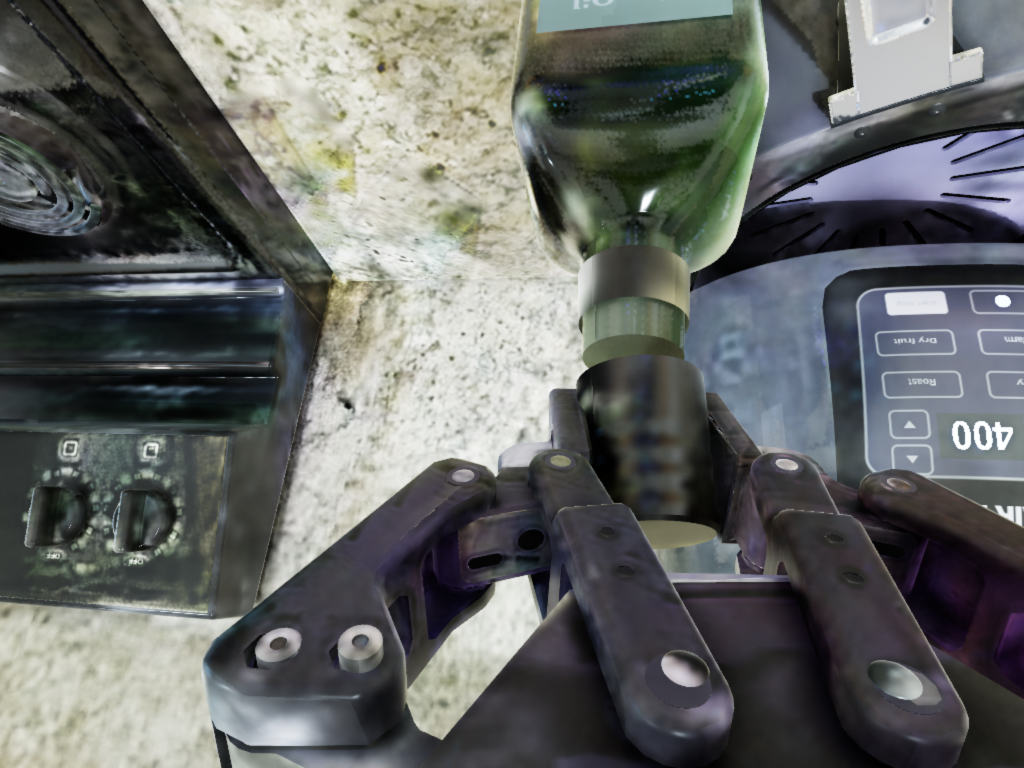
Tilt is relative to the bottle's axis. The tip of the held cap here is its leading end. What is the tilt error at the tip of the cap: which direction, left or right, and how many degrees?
Left, 4°

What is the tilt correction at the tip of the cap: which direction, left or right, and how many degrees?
Right, 4°

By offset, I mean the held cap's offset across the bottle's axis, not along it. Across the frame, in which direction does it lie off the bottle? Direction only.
right

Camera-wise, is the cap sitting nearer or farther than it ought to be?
nearer

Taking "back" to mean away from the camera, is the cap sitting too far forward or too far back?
too far forward

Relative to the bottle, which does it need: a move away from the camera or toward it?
away
